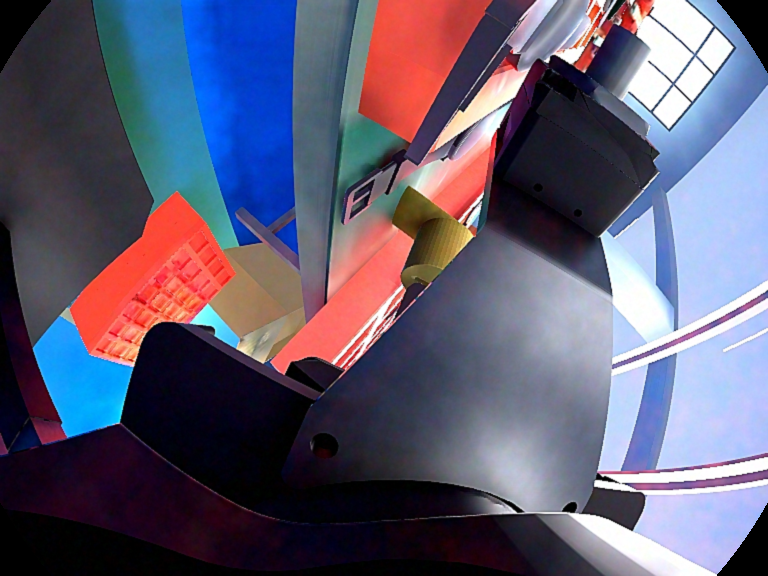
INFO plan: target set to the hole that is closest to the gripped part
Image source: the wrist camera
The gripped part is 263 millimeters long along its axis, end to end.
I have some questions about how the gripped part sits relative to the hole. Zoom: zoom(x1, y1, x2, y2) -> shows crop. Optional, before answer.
zoom(390, 240, 490, 340)
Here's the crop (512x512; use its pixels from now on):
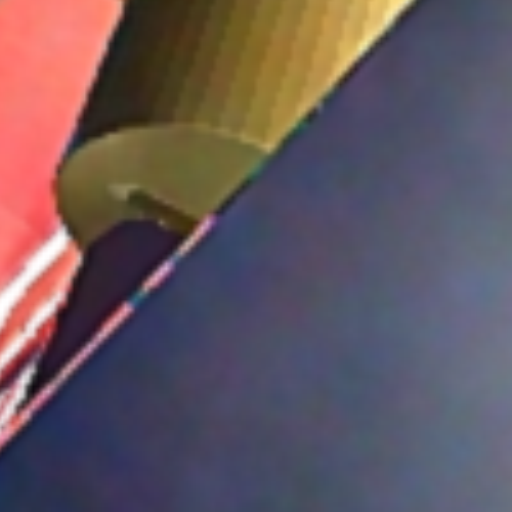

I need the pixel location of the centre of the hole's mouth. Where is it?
[211, 237]

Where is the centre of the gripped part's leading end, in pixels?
[187, 243]

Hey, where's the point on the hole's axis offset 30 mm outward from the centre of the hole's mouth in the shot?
[129, 478]

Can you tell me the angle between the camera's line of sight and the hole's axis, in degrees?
56 degrees

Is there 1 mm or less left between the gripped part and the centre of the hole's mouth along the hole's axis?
No

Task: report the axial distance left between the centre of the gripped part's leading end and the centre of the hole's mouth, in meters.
0.0032 m

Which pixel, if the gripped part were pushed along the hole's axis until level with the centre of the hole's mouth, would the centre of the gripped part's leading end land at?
[195, 219]

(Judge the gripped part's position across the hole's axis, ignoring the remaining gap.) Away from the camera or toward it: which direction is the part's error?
Toward the camera.

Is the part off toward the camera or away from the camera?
toward the camera

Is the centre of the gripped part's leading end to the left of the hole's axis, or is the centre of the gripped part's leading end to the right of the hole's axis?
Left

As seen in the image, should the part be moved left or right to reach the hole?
Right
